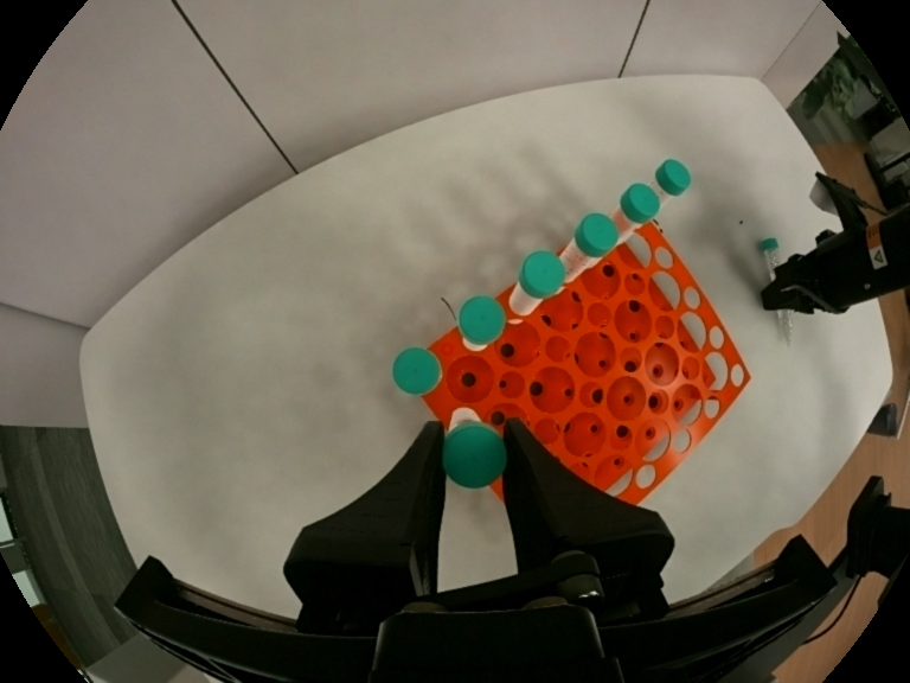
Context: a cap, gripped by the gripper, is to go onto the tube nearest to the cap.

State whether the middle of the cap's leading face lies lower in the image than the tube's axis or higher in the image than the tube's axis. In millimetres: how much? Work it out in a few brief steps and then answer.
Leading end at (473, 451), tube at (467, 437)
Gap along the axis ≈ 30.6 mm
Pushed straight on, it lands at (471, 437)
Its miss has a component of 0.1 px down in the image
Scale that way ≈ 2.3 px/mm
Offset = 0.1 / 2.3 = 0.0 mm
Final answer: 0.0 mm

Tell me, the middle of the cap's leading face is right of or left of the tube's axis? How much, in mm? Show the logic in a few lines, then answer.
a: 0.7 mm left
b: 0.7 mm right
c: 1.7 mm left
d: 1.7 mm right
Leading end at (473, 451), tube at (467, 437)
Gap along the axis ≈ 30.6 mm
Pushed straight on, it lands at (471, 437)
Its miss has a component of 4.1 px right
Scale that way ≈ 2.36 px/mm
Offset = 4.1 / 2.36 = 1.7 mm
Final answer: d

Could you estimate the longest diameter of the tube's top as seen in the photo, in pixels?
40 px

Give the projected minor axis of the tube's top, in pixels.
38 px

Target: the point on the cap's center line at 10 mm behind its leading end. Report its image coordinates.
(474, 458)

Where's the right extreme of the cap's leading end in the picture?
(505, 451)

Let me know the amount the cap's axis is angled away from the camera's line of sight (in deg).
12 degrees
